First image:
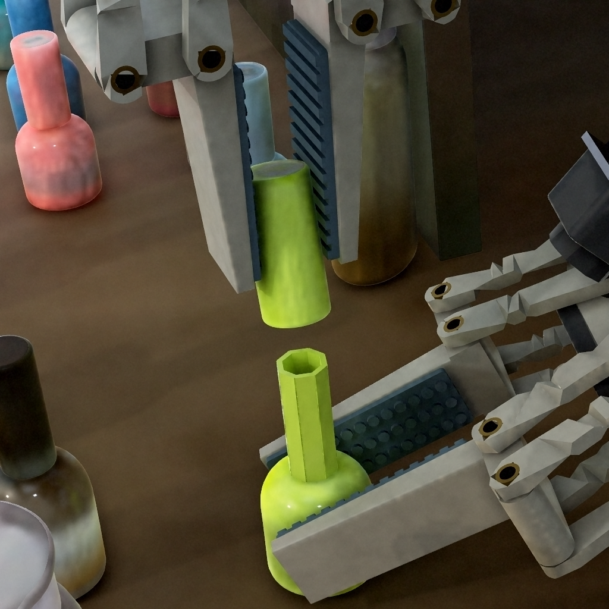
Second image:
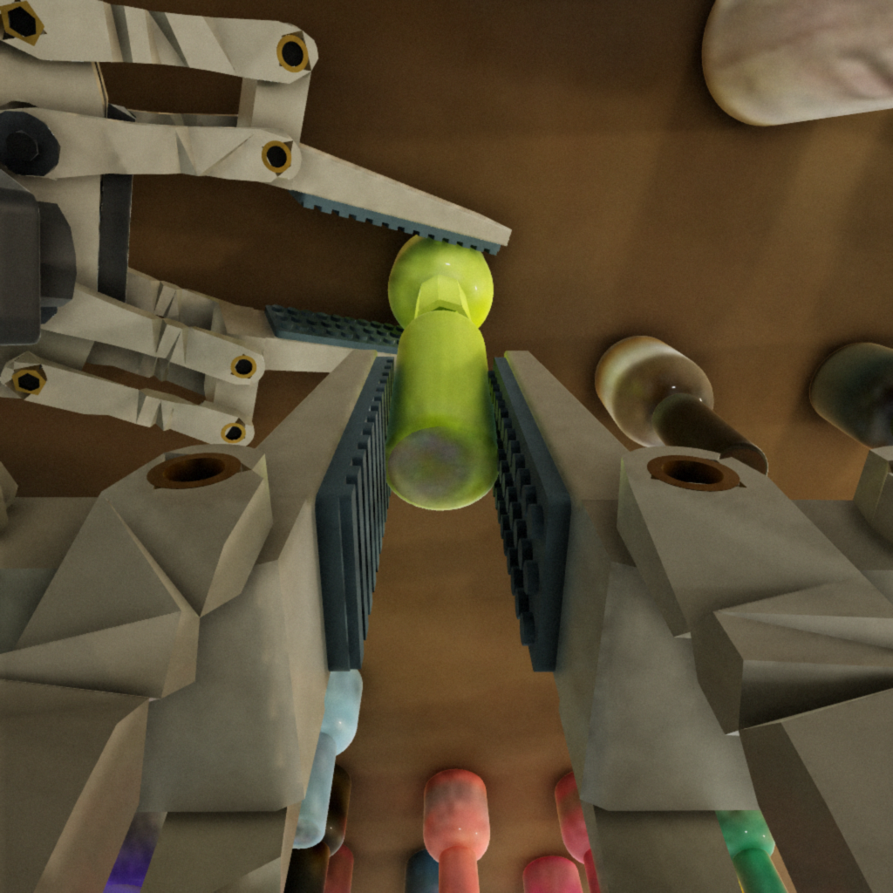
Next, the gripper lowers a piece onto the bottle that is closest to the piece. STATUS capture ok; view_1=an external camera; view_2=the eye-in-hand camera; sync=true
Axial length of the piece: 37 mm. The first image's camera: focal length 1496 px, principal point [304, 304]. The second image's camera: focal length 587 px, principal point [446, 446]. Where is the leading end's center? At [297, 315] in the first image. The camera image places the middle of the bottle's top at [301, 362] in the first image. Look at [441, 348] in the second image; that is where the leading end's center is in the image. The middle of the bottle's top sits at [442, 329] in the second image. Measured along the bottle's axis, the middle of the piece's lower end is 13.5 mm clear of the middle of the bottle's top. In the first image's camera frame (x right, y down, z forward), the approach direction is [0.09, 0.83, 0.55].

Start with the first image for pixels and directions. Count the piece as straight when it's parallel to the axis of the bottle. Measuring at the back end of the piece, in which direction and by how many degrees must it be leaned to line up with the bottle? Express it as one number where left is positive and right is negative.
-3°
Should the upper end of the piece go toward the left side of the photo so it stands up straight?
No
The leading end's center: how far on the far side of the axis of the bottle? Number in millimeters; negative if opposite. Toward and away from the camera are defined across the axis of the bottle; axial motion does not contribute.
0.6
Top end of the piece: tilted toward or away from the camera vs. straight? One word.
away
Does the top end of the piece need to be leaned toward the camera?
Yes
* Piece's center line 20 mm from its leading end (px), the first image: [283, 237]
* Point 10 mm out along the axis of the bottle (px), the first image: [297, 329]
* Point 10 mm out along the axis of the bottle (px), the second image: [443, 341]
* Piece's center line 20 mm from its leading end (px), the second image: [441, 406]
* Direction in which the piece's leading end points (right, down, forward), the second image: [0.00, -0.61, 0.80]
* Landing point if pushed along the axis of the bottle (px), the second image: [440, 331]
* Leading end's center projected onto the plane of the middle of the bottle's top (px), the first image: [302, 361]
